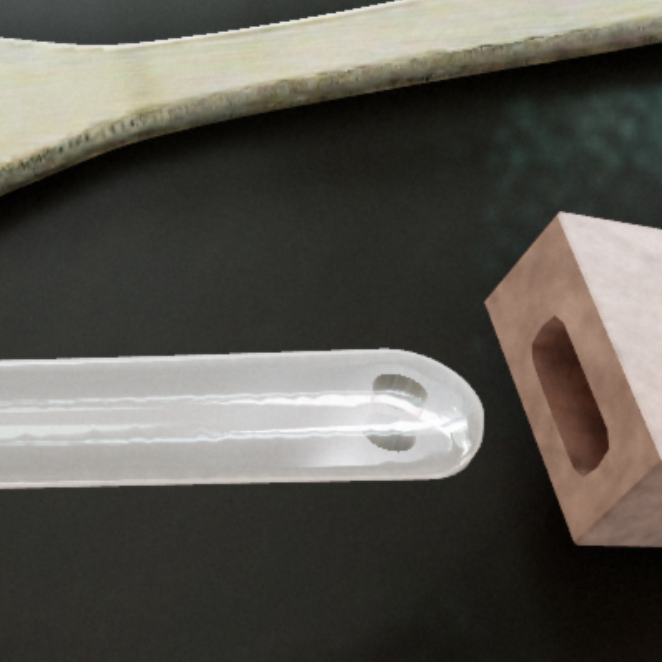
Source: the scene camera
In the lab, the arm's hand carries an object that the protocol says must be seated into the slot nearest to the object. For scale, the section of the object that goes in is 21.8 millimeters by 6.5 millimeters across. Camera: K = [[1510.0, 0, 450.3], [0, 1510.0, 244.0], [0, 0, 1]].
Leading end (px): [475, 409]
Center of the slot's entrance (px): [568, 394]
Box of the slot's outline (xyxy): [532, 318, 608, 475]
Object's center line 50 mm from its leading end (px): [104, 425]
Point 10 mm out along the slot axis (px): [512, 389]
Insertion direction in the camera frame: [0.82, 0.12, 0.56]
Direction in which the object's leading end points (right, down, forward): [0.88, 0.01, 0.48]

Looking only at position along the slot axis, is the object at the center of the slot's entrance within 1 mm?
No
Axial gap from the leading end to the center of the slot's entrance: 18.0 mm
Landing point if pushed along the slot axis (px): [580, 417]

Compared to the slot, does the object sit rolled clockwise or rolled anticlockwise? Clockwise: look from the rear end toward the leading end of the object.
Anticlockwise

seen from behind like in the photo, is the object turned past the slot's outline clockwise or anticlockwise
anticlockwise

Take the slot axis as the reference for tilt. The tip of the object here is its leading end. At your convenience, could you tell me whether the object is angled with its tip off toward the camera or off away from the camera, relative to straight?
Toward

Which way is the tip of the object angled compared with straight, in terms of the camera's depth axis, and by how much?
Toward the camera, 6°

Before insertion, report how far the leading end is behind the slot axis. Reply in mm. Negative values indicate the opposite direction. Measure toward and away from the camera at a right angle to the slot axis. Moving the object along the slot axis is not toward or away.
-2.9
